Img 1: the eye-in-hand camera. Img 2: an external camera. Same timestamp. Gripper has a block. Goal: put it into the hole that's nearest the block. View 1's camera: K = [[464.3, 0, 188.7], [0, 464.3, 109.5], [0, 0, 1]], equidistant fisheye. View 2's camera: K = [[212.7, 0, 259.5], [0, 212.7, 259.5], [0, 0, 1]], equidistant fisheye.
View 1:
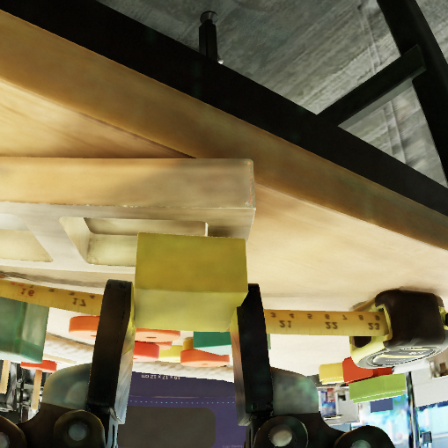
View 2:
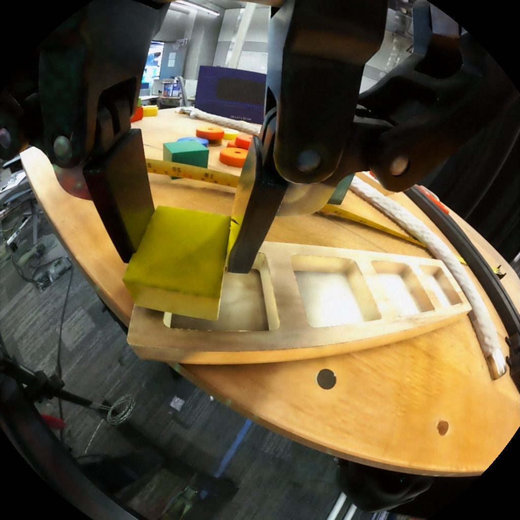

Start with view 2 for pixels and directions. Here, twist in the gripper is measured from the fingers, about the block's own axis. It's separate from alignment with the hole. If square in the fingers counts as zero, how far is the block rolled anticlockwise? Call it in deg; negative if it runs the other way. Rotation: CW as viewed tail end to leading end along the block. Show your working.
Across its leading end, its midline runs from (149, 266) to (223, 279)
Square in the fingers, that would run from (148, 269) to (223, 276)
So it's rolled about 6° clockwise
Answer: -6

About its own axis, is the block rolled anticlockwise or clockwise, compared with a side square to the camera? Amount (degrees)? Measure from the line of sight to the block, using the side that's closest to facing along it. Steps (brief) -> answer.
Across its leading end, its midline runs from (149, 266) to (223, 279)
Square to the camera, that would run from (147, 277) to (222, 268)
So it's rolled about 19° clockwise
Answer: clockwise, 19 degrees

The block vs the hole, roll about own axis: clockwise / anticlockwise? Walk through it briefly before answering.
Across its leading end, its midline runs from (149, 266) to (223, 279)
Matched to the hole, that would run from (147, 270) to (223, 275)
So it's rolled about 7° clockwise
Answer: clockwise

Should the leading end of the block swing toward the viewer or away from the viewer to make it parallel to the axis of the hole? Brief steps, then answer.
If it were straight, the block would be seen about 40° from end-on
It's seen about 33° from end-on
Its tail end leans 40 - 33 = 7° toward the viewer, so its leading end points away from the viewer
Answer: toward

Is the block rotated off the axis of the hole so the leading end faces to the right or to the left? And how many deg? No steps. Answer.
right, 1 degree
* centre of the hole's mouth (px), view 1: (138, 245)
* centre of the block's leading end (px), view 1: (186, 261)
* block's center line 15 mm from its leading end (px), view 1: (185, 310)
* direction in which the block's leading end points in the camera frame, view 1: [0.01, -0.70, 0.71]
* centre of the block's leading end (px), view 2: (184, 273)
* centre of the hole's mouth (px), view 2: (222, 284)
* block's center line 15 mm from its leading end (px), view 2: (181, 245)
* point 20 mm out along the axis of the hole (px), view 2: (227, 245)
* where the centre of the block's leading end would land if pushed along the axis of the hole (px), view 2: (185, 281)
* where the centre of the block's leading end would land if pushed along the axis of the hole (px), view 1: (186, 247)

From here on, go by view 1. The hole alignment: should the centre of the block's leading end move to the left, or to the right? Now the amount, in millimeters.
left, 13.8 mm

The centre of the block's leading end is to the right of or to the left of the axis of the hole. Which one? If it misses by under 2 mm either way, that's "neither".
right
